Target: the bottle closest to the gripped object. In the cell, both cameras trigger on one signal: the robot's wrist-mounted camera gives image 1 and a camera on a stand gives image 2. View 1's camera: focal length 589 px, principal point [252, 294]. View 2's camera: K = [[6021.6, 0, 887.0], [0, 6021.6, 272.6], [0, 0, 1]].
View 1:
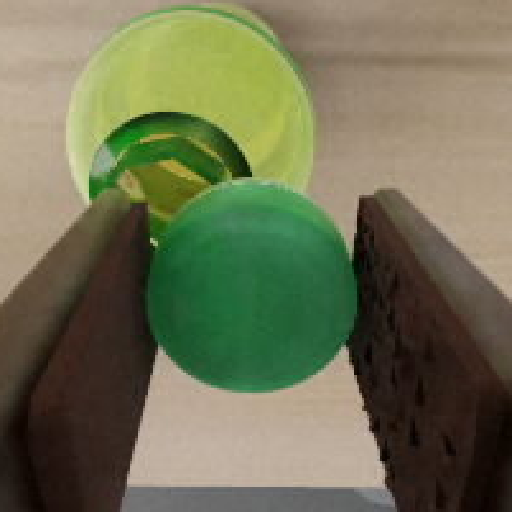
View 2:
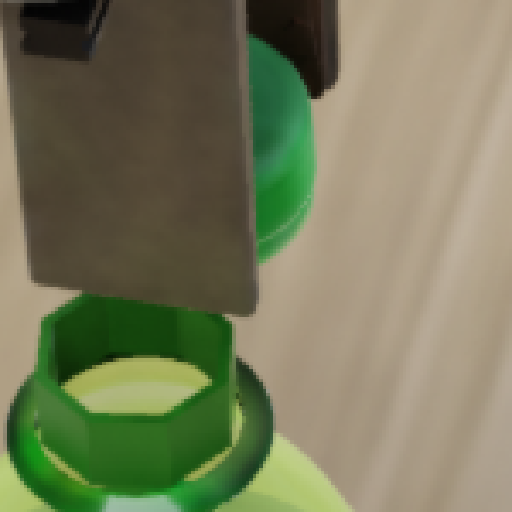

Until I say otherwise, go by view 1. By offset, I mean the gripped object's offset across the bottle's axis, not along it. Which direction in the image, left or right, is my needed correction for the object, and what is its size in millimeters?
Left, 15.7 mm
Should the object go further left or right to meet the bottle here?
left
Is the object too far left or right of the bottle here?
right
